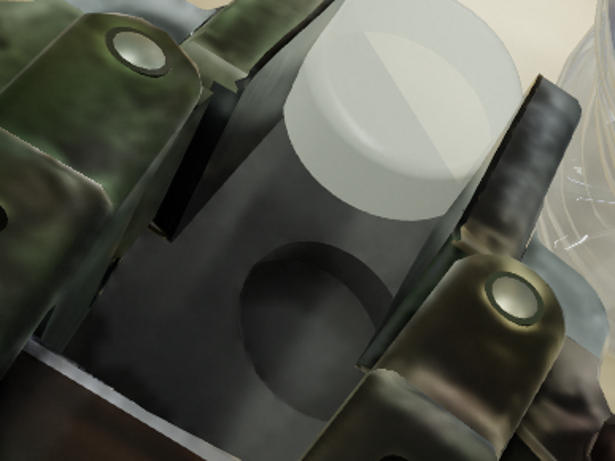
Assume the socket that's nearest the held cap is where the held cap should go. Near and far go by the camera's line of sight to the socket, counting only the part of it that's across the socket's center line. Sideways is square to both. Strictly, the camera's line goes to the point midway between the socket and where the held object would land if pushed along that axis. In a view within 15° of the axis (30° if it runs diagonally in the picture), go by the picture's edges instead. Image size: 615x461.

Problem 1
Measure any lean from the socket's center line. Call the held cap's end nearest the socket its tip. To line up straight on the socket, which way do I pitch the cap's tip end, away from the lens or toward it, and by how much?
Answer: Toward the lens, 11°

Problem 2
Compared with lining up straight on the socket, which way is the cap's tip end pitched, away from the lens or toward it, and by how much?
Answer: Away from the lens, 11°

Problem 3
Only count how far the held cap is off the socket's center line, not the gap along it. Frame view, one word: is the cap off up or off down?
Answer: up

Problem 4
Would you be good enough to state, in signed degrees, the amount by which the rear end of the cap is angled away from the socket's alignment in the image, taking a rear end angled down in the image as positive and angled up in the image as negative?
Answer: -11°

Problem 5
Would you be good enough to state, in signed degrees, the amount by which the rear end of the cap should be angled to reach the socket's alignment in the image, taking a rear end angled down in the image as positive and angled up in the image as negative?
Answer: +11°

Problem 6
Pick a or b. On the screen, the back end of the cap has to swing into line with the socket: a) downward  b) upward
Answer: a
